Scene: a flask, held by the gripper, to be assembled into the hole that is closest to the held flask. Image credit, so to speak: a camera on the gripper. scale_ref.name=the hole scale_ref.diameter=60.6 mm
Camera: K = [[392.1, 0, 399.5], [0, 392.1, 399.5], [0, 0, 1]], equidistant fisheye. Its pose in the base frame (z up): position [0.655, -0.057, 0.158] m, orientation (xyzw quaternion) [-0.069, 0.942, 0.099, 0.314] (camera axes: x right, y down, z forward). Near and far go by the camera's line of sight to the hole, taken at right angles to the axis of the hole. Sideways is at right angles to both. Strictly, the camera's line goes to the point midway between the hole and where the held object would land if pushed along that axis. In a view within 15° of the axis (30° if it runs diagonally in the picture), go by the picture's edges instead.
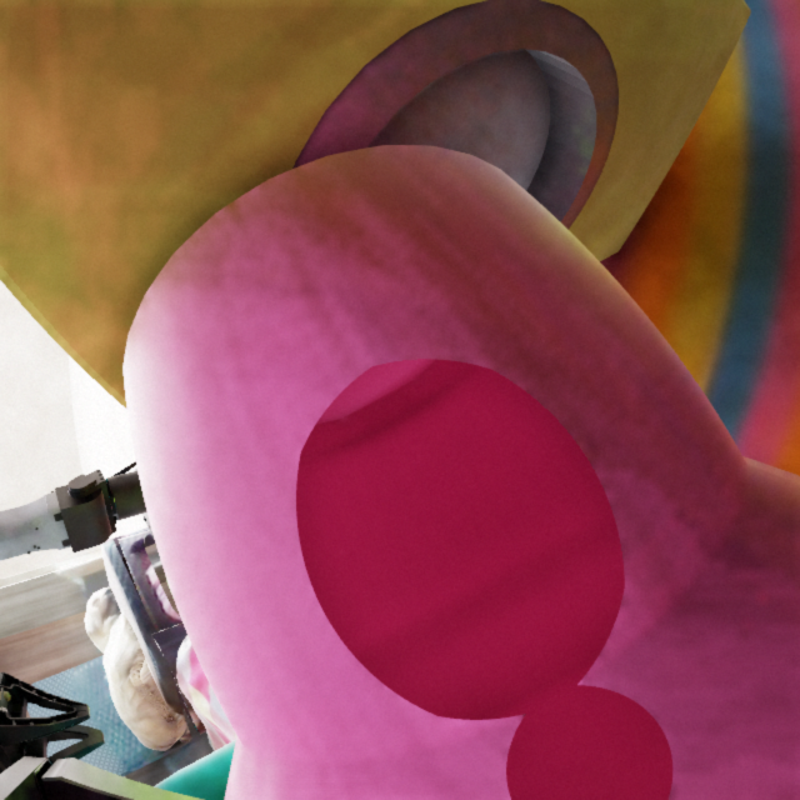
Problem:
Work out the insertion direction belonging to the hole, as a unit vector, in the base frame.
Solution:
[0.78, -0.62, 0.00]
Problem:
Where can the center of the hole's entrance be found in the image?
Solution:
(484, 218)
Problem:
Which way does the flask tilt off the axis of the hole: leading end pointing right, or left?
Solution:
Right
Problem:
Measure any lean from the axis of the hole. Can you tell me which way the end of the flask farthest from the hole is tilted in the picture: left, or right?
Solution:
Left
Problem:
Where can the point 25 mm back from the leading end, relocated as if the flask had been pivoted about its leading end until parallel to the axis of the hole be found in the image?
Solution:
(457, 481)
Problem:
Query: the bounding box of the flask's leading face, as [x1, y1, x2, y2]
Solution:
[142, 153, 509, 440]
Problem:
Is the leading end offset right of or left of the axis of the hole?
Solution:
Left
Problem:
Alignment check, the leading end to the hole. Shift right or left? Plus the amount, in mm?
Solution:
27.7 mm right
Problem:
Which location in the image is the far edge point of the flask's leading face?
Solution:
(424, 375)
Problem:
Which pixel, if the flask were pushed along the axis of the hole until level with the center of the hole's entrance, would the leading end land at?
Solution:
(326, 310)
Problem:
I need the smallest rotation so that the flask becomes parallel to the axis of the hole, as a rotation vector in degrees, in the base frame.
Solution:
[-5, -6, 4]
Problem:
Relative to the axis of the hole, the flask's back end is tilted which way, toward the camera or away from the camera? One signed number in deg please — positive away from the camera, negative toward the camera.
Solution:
-6
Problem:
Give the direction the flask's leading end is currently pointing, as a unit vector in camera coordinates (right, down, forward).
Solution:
[-0.46, -0.81, 0.37]
